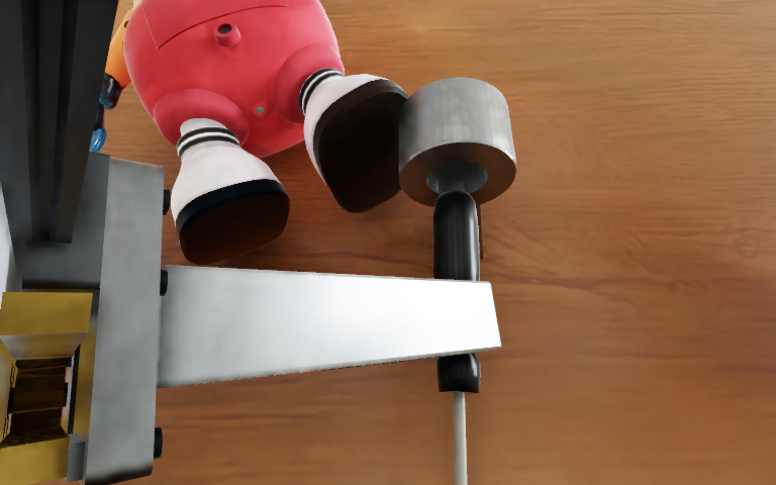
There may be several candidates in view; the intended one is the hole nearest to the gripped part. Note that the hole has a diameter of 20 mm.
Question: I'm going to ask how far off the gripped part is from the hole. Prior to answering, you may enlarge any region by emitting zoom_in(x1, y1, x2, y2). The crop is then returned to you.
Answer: zoom_in(390, 90, 560, 260)
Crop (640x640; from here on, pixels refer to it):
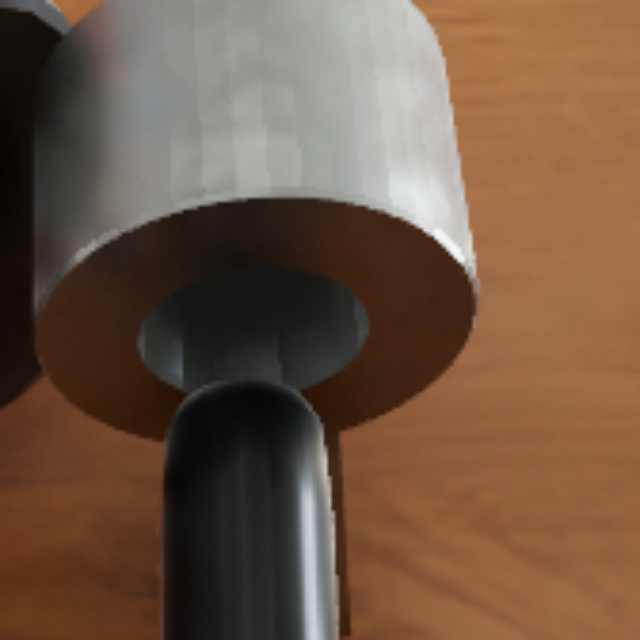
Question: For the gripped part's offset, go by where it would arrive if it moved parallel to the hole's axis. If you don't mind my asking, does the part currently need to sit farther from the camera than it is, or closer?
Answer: closer
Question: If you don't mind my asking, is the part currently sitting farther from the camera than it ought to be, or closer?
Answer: farther
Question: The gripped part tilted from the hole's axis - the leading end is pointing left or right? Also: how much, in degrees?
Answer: 2.3 degrees right
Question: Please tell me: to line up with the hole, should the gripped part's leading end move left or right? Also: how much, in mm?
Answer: 1.2 mm right
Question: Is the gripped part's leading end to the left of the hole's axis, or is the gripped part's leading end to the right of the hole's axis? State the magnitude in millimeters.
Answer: 1.2 mm left
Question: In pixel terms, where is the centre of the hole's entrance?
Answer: (252, 337)
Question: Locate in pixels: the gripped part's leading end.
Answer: (243, 399)
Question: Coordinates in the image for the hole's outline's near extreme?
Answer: (247, 268)
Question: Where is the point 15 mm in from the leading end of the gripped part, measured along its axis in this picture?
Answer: (246, 544)
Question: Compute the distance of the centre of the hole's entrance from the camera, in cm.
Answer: 14.5 cm
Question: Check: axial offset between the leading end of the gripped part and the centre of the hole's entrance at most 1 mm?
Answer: yes
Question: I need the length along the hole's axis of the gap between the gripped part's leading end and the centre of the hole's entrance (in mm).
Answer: 0.2
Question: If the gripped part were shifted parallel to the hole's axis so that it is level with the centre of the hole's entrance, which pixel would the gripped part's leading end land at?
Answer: (242, 397)
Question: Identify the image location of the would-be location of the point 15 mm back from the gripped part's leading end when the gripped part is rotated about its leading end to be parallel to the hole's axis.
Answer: (252, 541)
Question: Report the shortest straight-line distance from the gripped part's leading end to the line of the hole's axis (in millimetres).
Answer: 9.8
